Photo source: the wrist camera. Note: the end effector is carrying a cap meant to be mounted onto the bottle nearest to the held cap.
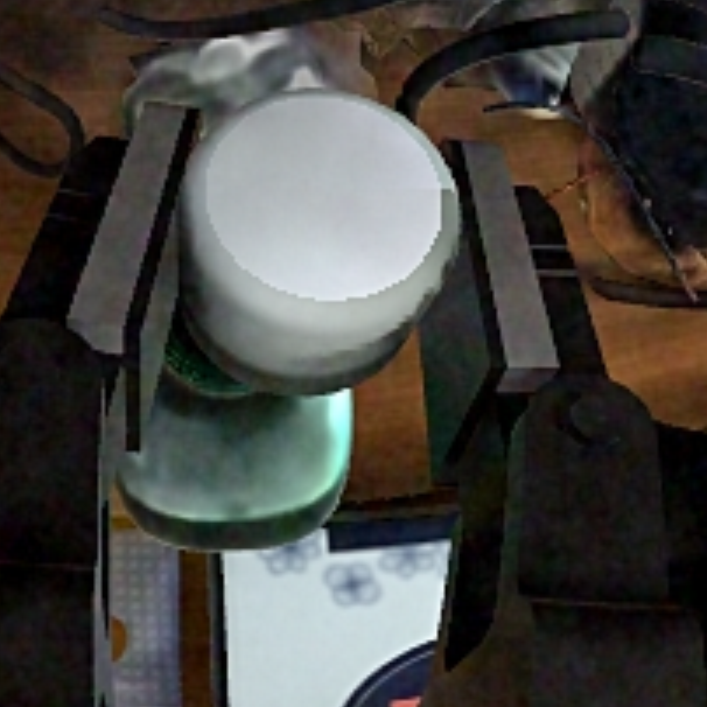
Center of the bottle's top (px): (227,298)
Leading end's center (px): (299,283)
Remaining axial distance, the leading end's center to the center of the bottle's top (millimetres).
Can't tell exactly when looking along the axis: roughly 4 to 17 mm. A look from the side would settle it.
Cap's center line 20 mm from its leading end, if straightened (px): (315,239)
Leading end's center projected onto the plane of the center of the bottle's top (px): (293,298)
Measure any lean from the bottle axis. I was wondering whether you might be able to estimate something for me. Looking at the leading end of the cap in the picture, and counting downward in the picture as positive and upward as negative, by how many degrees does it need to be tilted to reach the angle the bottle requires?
-10°
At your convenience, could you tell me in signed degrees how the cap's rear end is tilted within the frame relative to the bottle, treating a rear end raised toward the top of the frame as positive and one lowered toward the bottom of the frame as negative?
+10°
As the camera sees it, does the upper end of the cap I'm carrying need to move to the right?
No
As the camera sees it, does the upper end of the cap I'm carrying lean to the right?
Yes
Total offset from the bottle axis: 9.0 mm
